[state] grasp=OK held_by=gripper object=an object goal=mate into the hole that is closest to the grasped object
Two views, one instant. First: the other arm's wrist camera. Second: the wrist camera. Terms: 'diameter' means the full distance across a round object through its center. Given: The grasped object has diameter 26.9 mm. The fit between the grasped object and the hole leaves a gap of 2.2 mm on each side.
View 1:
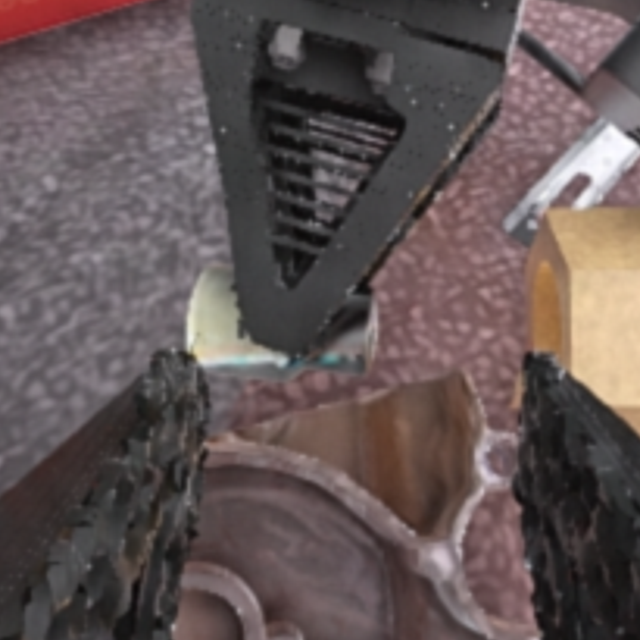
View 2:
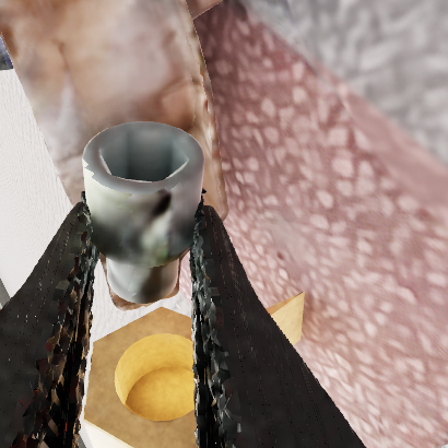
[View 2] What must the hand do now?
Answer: Swing the object's rear end 8° left and 7° away from the camera, pivoting on its leading end. Shift the object 2.3 mm towards the camera. Then guide it straight in.
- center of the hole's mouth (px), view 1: [545, 326]
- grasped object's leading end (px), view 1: [371, 336]
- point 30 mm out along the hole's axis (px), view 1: [422, 326]
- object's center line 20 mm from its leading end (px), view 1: [292, 327]
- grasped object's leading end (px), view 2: [142, 276]
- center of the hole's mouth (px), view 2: [162, 373]
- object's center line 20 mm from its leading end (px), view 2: [142, 225]
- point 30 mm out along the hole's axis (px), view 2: [149, 312]
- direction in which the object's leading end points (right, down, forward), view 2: [0.01, 0.77, 0.64]
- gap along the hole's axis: 42.5 mm
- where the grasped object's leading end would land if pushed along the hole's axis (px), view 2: [160, 367]
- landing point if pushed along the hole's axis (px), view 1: [546, 335]
